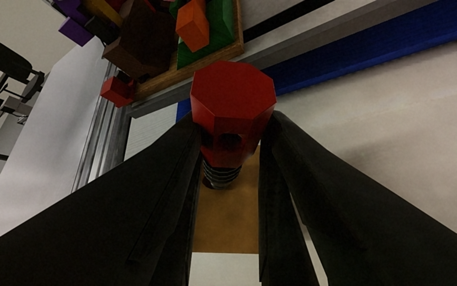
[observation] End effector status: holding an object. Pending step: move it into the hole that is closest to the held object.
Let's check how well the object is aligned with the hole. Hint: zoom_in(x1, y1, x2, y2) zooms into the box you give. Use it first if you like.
zoom_in(180, 120, 300, 240)
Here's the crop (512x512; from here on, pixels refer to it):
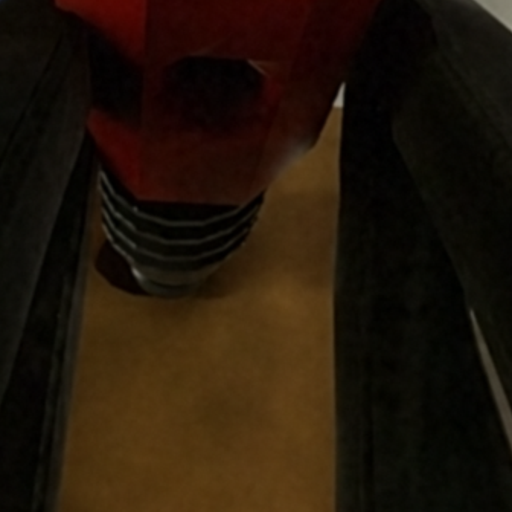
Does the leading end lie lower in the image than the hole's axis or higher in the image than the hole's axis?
lower
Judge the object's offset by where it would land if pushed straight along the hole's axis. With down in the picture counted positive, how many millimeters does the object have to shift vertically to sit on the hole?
-5.7 mm
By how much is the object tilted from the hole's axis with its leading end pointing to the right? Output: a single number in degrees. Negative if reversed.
-0.8
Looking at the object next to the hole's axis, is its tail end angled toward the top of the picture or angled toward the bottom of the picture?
up
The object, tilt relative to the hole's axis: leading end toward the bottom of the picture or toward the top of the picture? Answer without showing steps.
down
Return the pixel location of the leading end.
(169, 262)
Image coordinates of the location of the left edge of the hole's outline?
(83, 226)
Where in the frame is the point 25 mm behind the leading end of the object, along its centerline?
(180, 191)
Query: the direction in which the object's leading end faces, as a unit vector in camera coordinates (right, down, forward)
[-0.10, 0.54, 0.83]
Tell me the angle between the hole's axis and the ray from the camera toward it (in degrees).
14.7
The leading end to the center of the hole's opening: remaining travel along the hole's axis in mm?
Can't tell exactly from nearly end-on: roughly 0 to 3 mm. A side view would settle it.
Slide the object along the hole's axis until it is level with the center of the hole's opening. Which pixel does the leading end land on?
(169, 264)
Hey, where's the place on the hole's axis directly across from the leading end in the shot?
(151, 226)
